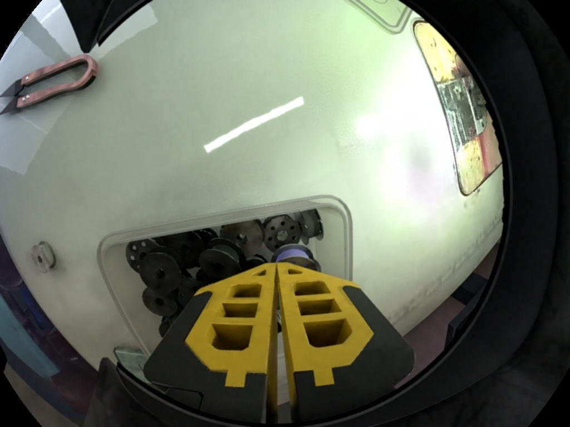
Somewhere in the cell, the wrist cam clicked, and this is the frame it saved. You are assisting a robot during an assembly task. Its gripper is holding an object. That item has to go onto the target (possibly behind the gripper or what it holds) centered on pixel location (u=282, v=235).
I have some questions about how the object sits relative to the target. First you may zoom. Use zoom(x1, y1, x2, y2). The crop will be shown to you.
zoom(230, 210, 330, 310)
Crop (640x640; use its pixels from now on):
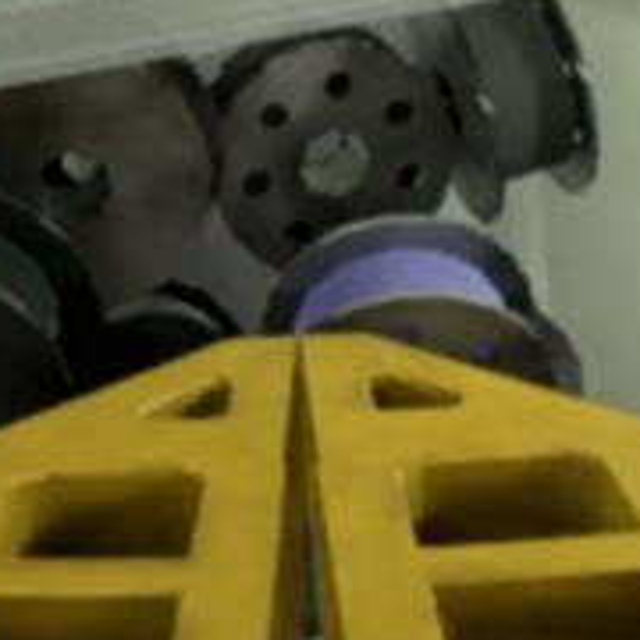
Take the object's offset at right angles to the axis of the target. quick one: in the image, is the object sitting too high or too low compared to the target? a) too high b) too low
b
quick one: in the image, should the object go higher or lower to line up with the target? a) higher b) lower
a
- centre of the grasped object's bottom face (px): (398, 323)
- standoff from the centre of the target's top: 14.7 mm
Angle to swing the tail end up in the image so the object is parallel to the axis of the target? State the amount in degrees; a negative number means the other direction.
17
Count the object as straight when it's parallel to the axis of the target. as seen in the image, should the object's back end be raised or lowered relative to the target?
it should be raised.
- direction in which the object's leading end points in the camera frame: [-0.08, -0.50, 0.86]
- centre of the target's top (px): (335, 163)
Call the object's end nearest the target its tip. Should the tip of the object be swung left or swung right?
It should be swung left.
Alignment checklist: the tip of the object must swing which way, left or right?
left
